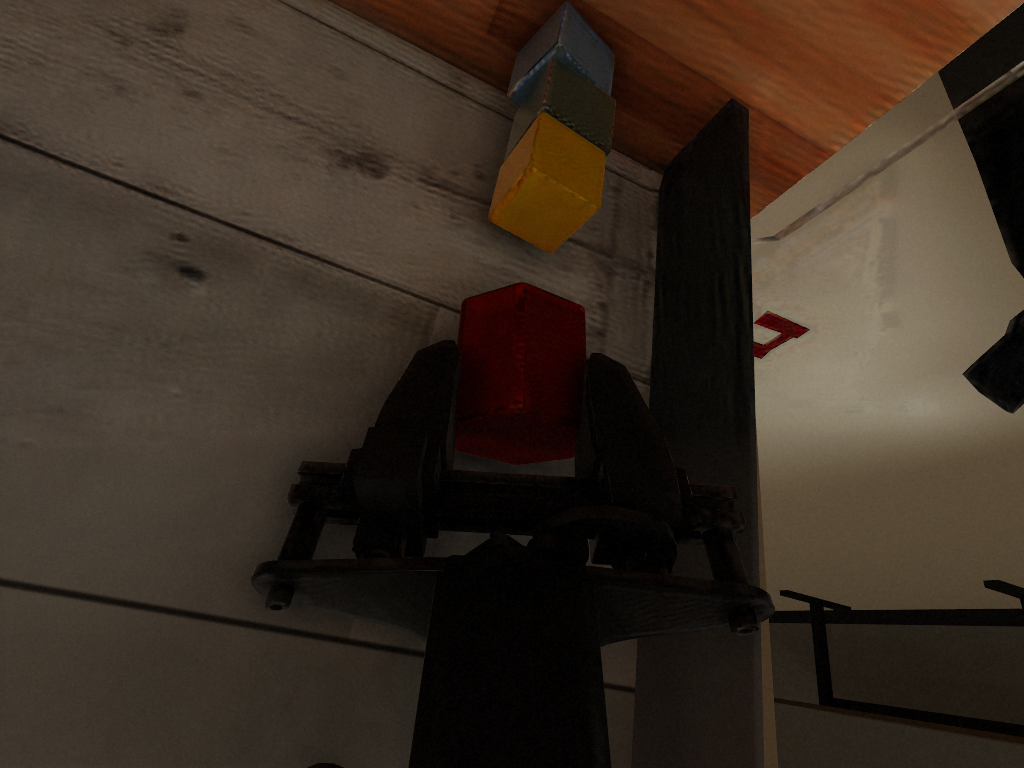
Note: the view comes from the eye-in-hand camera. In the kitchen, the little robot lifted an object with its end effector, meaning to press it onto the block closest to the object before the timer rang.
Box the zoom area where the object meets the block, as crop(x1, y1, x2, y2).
crop(290, 60, 700, 470)
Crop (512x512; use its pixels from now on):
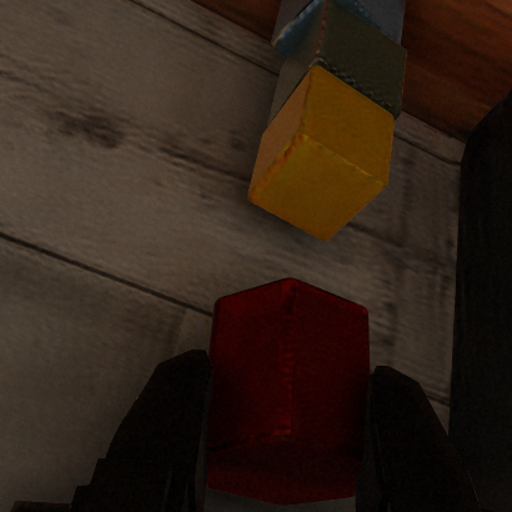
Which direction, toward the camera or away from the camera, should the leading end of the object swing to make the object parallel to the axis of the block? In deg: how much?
Toward, 1°
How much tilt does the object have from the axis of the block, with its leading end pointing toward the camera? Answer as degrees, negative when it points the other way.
-1
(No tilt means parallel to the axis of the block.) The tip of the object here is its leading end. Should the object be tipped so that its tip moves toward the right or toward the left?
Its tip should move toward the right.
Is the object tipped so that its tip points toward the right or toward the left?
Its tip points toward the left.
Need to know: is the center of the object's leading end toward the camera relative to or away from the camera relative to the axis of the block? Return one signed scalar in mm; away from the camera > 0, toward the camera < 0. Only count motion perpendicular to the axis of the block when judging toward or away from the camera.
5.1
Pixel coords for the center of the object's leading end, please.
(289, 327)
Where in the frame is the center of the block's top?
(314, 194)
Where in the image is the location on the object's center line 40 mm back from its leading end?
(283, 473)
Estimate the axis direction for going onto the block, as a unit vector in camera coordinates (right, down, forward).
[0.16, -0.87, 0.46]
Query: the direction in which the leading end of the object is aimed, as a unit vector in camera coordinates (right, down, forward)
[0.04, -0.88, 0.47]
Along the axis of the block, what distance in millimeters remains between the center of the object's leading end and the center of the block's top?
41.7 mm
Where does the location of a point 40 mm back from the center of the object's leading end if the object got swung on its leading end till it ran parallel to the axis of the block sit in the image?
(263, 471)
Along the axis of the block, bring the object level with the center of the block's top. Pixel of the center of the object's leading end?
(311, 207)
